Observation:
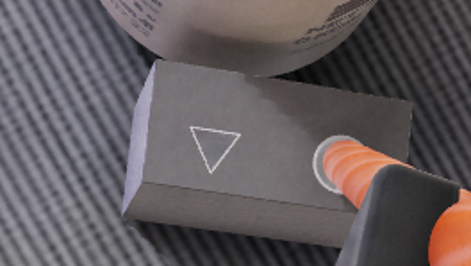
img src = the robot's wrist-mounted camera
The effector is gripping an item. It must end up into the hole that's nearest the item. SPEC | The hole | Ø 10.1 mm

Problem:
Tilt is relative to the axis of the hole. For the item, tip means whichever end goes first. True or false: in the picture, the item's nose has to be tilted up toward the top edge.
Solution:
False
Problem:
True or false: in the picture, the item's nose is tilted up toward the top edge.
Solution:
True
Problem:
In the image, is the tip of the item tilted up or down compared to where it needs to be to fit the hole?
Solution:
up
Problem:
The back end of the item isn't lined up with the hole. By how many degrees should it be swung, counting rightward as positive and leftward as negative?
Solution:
+9°
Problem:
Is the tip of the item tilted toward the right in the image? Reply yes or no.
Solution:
yes
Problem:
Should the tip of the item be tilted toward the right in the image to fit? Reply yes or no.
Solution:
no
